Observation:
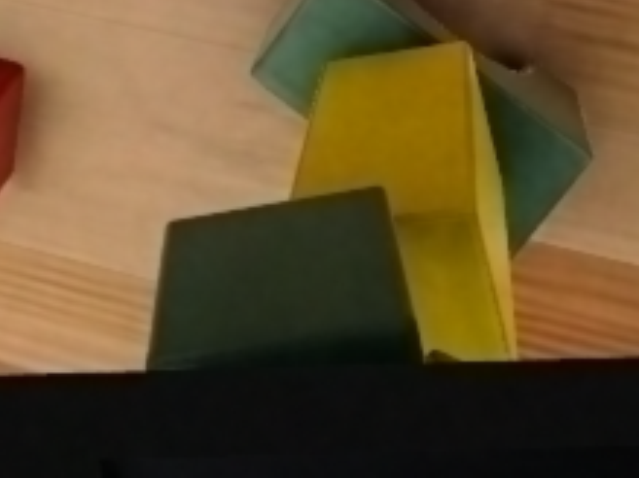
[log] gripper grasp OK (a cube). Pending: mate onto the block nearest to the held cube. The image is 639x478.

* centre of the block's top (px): (397, 320)
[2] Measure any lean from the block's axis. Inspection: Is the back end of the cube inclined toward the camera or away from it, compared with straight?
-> The back end is inclined 2.9° toward the camera.
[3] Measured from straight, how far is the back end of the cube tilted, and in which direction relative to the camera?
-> 2.9°, toward the camera
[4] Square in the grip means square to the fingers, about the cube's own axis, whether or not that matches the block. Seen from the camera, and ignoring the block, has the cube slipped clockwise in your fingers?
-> No
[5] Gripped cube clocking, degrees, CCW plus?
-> +7.9°
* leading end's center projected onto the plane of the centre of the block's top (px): (308, 244)
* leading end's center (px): (294, 307)
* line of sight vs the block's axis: 33.7°
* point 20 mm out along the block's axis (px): (389, 424)
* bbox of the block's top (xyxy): [276, 210, 522, 426]
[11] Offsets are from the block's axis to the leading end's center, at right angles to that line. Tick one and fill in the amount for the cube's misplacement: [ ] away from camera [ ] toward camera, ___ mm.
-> Toward camera, 7.8 mm
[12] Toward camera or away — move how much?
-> 7.8 mm away from the camera.
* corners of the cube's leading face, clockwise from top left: (163, 217), (384, 179), (425, 397), (204, 433)
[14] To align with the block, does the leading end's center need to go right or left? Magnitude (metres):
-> 0.0138 m right
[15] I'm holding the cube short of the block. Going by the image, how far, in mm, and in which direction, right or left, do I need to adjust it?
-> 13.8 mm, right
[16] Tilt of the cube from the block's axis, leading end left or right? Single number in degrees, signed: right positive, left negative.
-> -9.9
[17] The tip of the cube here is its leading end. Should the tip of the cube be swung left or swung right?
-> It should be swung right.
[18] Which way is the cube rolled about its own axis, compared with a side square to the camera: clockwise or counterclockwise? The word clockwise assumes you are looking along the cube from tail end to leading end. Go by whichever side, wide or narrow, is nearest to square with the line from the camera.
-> counterclockwise
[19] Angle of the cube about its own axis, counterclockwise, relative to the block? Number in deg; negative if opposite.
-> -2.6
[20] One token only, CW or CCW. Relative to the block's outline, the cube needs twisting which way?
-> CCW
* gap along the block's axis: 0.0144 m
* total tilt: 10.3°
